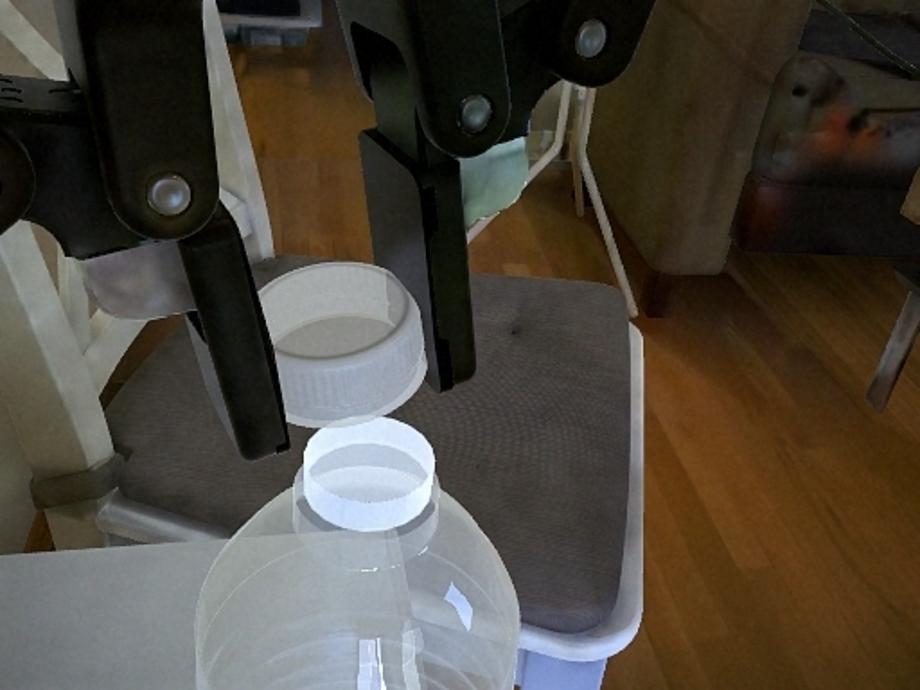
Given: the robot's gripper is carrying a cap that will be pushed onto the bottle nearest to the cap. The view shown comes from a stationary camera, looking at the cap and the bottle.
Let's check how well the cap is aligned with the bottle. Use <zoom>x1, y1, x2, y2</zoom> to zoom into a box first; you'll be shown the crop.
<zoom>160, 210, 500, 550</zoom>
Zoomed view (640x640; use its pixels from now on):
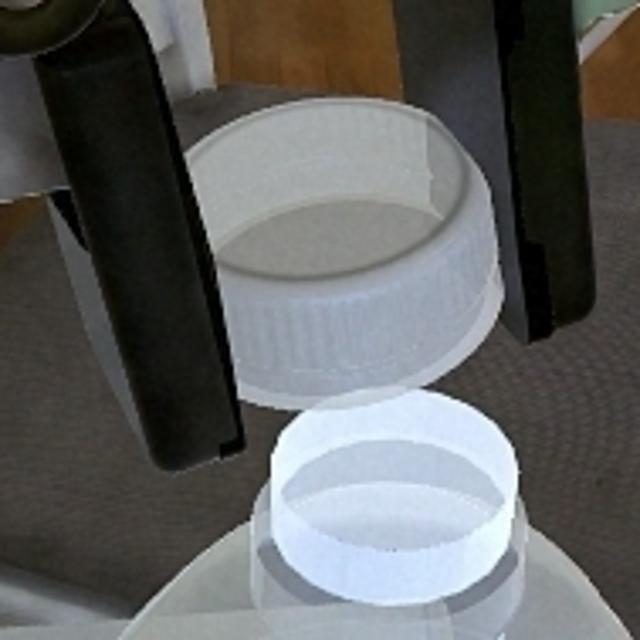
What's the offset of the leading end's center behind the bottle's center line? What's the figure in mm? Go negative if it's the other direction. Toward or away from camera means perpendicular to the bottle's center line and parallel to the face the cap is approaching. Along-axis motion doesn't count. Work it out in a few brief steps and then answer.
Leading end at (338, 294), bottle at (395, 463)
Gap along the axis ≈ 17.1 mm
Pushed straight on, it lands at (332, 450)
Its miss has a component of 10.6 px away from the viewer
Scale that way ≈ 7.47 px/mm
Offset = 10.6 / 7.47 = 1.4 mm
Answer: 1.4
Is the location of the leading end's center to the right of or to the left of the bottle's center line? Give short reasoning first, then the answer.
Leading end at (338, 294), bottle at (395, 463)
Gap along the axis ≈ 17.1 mm
Pushed straight on, it lands at (332, 450)
Its miss has a component of 63.6 px to the left
Scale that way ≈ 11.32 px/mm
Offset = 63.6 / 11.32 = 5.6 mm
Answer: Left
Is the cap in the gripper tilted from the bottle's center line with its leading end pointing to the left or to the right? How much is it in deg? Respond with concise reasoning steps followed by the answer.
Leading end at (338, 294)
10 mm back along its center line: (323, 199)
If it were straight, that would be at (341, 192)
The difference has a component of 18.1 px to the left
At about 12.67 px/mm, that's 18.1 / 12.67 = 1.4 mm
Its back end leans asin(1.4 / 10) = 8° that way, so its leading end points to the right
Answer: 8° right
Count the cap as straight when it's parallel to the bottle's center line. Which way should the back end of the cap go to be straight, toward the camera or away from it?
Away from the camera, by 5°.
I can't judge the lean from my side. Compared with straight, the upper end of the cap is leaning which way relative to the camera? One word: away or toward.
toward
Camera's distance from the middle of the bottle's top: 14.7 cm
